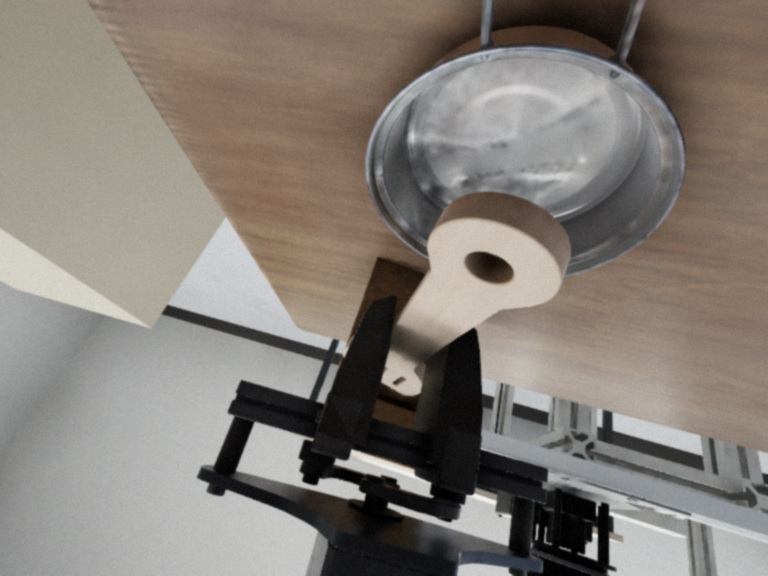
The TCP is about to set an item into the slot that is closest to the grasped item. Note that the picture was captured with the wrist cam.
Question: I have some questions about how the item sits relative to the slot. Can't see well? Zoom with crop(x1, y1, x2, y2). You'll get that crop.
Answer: crop(270, 200, 550, 480)
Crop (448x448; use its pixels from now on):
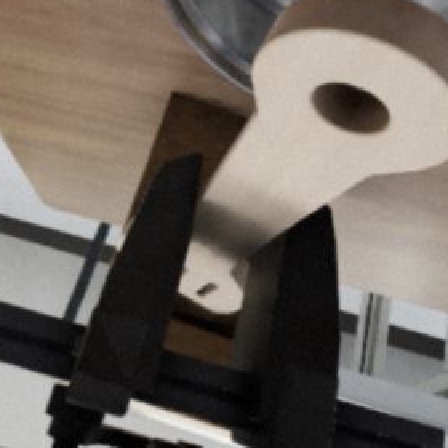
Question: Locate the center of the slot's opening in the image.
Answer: (189, 312)
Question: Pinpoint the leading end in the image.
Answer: (171, 276)
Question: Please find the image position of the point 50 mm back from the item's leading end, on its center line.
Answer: (201, 246)
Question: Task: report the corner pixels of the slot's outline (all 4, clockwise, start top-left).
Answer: (132, 280), (251, 320), (245, 344), (125, 303)
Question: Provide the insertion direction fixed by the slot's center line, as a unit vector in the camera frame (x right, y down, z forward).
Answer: [-0.20, 0.43, 0.88]
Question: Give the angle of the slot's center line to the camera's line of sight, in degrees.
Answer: 15°
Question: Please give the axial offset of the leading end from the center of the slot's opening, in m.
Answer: 0.0050 m
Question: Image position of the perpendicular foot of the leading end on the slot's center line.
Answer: (192, 309)
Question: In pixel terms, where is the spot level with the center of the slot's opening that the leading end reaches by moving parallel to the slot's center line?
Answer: (169, 279)
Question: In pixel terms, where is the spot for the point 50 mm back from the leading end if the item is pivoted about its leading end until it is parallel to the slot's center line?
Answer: (206, 235)
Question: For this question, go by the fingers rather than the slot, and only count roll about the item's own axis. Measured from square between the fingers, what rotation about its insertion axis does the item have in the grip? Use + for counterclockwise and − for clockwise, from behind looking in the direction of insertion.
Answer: -13°
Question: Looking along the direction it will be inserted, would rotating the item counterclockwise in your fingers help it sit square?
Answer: Yes
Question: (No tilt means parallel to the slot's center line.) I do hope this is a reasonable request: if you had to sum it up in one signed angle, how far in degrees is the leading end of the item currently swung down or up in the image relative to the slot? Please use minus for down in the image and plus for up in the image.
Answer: +4°
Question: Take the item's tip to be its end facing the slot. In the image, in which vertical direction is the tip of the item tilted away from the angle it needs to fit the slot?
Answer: Up
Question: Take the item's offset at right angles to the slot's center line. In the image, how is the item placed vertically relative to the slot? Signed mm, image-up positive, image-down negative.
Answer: +10.8 mm
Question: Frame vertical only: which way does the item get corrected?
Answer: Toward the bottom
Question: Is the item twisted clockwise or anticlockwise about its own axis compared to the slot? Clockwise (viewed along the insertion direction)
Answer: Clockwise
